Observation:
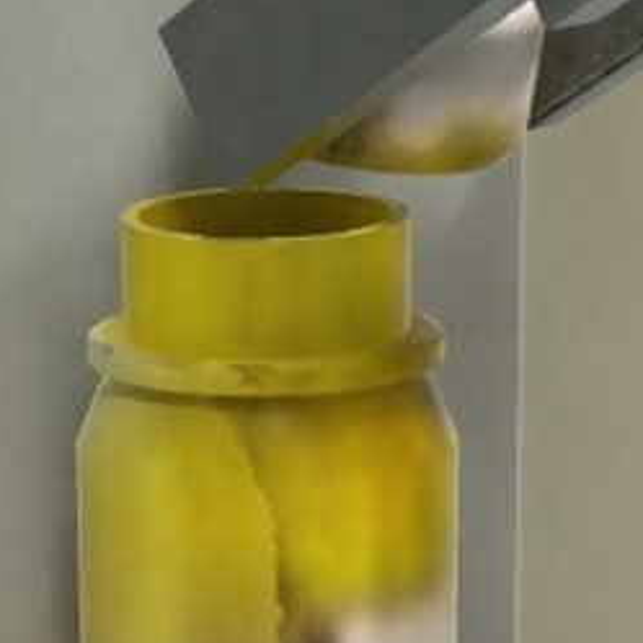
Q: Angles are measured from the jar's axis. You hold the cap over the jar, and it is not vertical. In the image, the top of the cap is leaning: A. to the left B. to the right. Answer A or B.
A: B
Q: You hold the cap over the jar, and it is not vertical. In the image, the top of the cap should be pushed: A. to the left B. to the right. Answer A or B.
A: A
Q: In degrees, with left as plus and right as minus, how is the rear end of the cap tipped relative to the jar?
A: -11°
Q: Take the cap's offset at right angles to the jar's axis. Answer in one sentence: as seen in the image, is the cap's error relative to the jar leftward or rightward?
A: Its error is rightward.
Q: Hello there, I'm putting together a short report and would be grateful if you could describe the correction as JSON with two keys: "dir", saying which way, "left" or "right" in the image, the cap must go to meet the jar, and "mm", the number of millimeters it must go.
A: {"dir": "left", "mm": 8}
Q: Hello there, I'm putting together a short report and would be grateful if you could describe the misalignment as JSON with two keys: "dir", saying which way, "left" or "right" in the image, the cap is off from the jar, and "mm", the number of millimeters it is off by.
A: {"dir": "right", "mm": 8}
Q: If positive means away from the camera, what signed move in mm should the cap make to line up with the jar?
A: -9 mm
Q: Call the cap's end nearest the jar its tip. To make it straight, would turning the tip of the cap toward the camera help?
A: Yes
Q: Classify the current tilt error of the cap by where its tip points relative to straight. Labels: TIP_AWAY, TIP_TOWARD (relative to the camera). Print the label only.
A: TIP_AWAY
